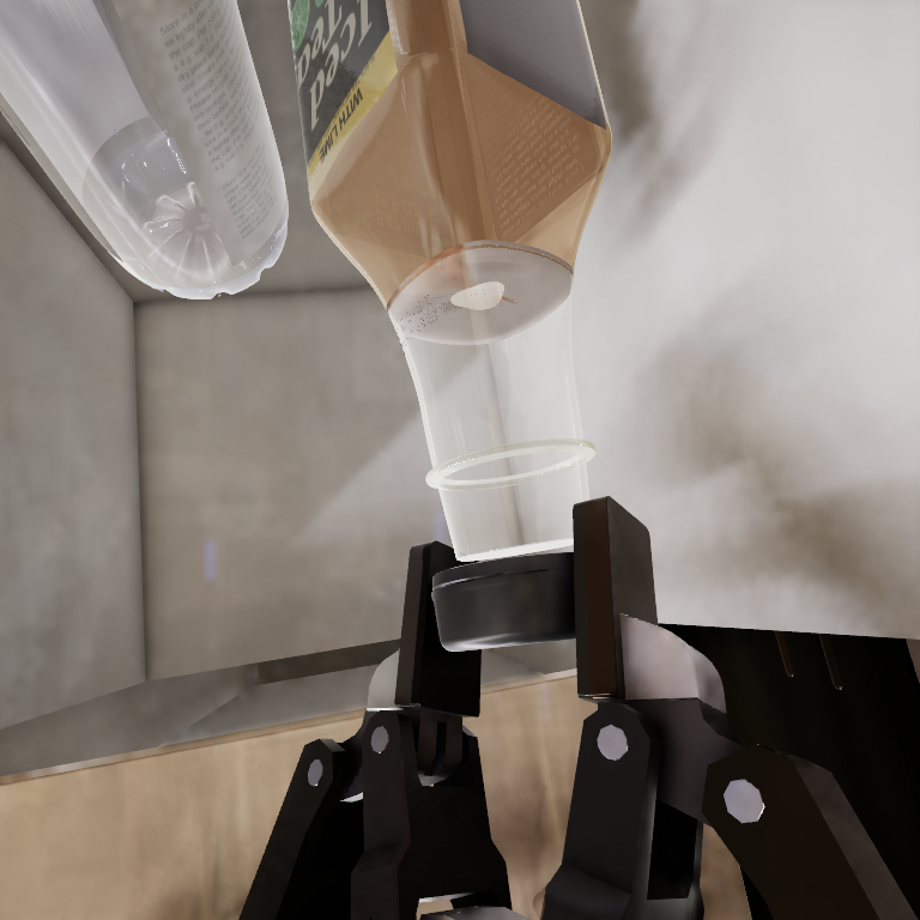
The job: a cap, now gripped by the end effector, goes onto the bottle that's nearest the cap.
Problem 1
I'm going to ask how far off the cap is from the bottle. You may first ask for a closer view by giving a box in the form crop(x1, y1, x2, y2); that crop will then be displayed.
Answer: crop(380, 440, 700, 760)
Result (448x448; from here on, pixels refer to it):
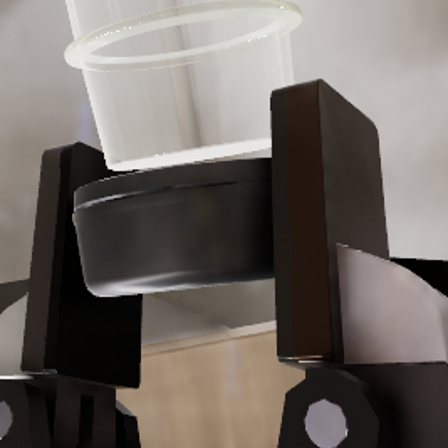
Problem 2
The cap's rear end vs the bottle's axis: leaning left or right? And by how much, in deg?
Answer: 2.1° left
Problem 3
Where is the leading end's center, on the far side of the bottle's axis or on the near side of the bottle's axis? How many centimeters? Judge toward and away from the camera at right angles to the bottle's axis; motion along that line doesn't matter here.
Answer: Can't tell exactly from this view: somewhere between 1.40 cm to the near side and 0.50 cm to the far side. I'd look again from closer, or from another side.
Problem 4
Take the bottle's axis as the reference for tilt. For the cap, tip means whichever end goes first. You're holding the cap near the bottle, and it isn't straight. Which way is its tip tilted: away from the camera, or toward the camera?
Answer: away
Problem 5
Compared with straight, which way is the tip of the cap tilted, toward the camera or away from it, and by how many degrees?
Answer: Away from the camera, 4.7°
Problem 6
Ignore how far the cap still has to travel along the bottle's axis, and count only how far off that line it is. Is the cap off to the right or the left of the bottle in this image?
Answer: The left
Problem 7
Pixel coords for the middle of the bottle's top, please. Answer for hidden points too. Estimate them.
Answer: [203, 156]
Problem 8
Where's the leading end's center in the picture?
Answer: [196, 179]
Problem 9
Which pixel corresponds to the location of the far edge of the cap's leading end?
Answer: [198, 191]
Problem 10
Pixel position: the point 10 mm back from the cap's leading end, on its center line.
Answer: [204, 243]
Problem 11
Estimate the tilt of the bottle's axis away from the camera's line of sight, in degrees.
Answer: 86.7
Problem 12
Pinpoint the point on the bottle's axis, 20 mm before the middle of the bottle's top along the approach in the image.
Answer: [225, 286]
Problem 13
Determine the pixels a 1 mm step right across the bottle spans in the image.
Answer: 6.3
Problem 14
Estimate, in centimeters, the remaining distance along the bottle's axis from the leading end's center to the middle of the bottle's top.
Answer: 0.33 cm
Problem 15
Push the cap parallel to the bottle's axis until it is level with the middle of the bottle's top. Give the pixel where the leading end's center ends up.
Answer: [192, 158]
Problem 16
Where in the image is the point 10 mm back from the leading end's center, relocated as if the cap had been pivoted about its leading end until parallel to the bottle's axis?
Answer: [207, 242]
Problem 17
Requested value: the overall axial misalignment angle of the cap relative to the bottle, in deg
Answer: 5.2
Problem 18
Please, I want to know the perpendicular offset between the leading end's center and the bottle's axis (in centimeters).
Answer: 0.24
